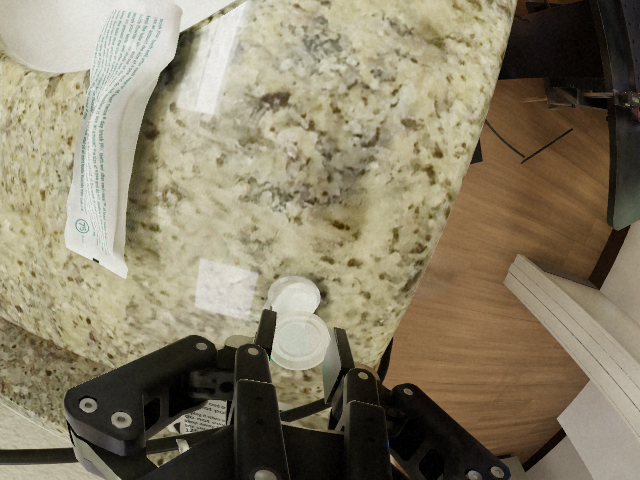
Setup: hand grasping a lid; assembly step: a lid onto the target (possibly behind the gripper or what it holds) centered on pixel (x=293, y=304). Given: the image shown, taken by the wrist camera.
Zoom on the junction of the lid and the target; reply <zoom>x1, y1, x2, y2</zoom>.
<zoom>260, 260, 380, 380</zoom>
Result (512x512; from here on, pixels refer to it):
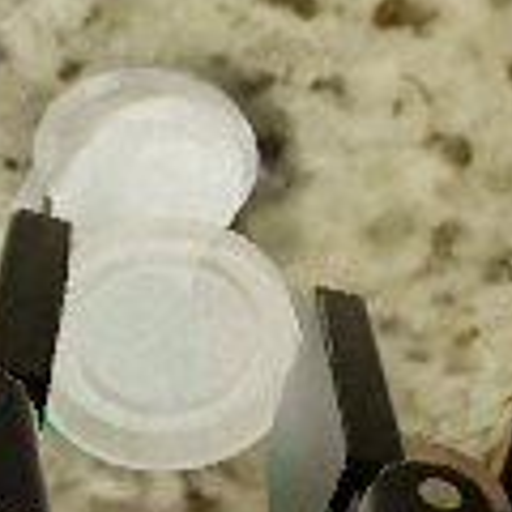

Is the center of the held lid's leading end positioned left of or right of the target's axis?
right

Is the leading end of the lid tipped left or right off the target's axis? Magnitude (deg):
0°

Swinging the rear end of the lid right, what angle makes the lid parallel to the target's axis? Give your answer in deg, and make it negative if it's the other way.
0

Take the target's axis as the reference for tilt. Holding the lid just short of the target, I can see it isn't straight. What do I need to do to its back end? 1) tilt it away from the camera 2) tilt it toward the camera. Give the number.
1
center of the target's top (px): (144, 189)
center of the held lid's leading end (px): (164, 329)
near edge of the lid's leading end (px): (166, 213)
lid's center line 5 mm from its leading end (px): (164, 351)
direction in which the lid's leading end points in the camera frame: [-0.07, -0.23, 0.97]
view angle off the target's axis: 35°
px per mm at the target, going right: 7.2
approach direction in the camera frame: [-0.05, -0.39, 0.92]
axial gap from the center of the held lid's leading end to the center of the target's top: 31.2 mm
